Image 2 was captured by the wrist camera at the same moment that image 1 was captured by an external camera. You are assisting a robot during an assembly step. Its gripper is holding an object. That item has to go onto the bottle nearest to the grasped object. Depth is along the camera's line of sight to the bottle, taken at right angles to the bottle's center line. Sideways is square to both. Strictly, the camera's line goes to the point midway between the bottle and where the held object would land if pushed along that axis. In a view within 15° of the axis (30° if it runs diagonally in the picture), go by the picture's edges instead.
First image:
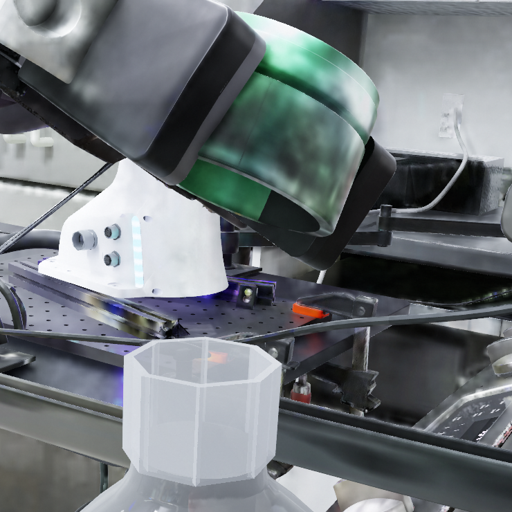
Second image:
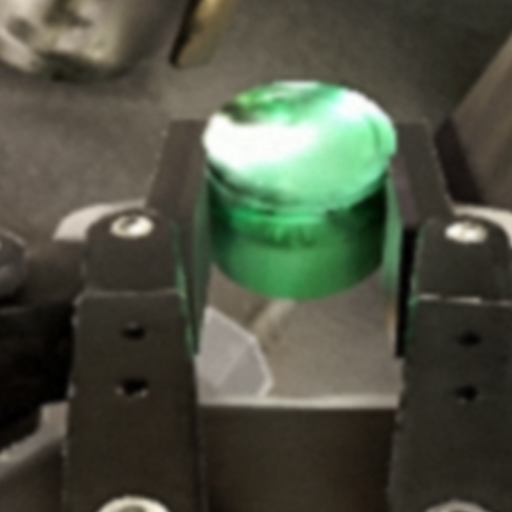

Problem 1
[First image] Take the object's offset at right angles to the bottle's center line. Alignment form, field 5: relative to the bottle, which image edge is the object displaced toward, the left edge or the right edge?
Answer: Right edge

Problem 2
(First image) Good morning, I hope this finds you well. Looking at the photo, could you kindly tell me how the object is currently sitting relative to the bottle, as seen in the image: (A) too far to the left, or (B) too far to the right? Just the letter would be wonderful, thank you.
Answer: B

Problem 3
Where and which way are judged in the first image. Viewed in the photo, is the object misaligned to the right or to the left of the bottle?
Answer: Right

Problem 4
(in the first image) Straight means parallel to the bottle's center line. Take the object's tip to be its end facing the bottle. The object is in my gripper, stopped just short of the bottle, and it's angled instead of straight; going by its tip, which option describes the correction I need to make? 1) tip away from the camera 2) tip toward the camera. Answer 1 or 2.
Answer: 1

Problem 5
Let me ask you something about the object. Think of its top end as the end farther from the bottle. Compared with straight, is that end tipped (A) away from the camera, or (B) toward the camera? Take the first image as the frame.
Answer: A

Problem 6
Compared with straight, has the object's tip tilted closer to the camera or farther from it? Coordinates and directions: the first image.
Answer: Closer to the camera.

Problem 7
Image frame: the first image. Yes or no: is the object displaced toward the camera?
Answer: Yes

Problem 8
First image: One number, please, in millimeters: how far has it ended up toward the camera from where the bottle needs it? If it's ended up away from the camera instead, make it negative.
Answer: +8 mm

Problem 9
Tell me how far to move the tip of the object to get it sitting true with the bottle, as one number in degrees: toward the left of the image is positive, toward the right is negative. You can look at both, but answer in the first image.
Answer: -19.7°
